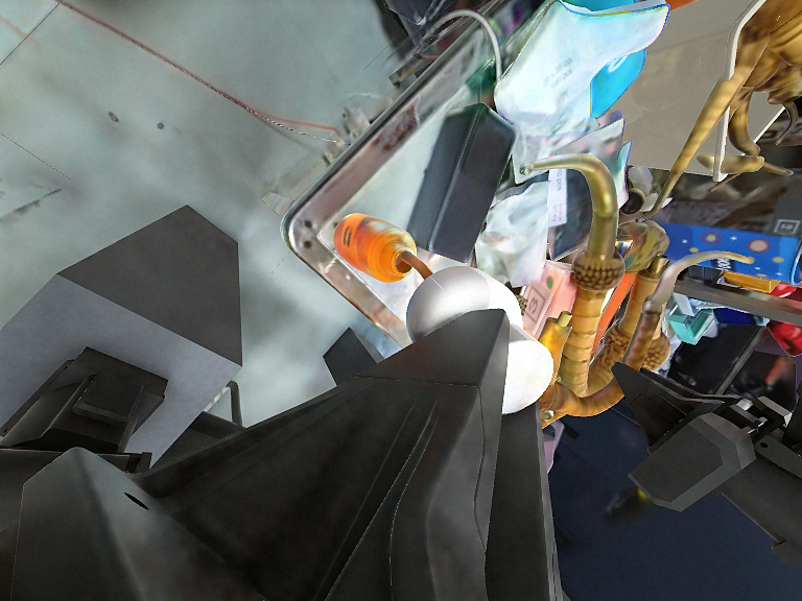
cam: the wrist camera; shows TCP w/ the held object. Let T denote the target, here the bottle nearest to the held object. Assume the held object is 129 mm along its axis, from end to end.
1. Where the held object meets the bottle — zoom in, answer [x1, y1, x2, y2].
[350, 210, 460, 320]
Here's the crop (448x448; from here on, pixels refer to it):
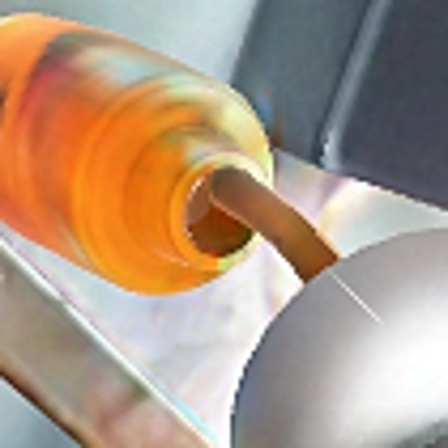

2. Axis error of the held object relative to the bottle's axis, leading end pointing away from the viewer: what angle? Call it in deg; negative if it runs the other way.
14

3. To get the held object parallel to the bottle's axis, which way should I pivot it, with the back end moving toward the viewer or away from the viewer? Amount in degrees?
Away, 14°

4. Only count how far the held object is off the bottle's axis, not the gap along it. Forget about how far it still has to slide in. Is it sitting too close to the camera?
Yes

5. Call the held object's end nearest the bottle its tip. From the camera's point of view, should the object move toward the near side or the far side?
Toward the far side.

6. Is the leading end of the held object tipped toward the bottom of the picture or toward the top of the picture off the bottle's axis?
Up

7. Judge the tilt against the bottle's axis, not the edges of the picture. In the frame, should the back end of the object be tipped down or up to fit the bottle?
up

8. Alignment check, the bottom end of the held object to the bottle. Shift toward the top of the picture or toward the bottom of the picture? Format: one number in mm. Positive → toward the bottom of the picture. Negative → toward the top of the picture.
4.2

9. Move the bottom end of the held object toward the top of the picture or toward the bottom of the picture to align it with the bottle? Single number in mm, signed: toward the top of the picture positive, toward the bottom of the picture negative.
-4.2
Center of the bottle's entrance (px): (224, 212)
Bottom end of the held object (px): (227, 185)
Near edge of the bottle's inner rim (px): (189, 196)
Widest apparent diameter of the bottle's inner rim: 88 px
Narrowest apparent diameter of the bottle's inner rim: 73 px
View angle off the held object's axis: 18°
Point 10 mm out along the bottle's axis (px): (253, 226)
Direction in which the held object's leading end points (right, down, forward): [-0.20, -0.36, 0.91]
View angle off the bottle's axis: 31°
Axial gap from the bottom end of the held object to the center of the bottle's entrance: 9.2 mm
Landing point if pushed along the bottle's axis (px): (200, 173)
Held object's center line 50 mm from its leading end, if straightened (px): (418, 270)
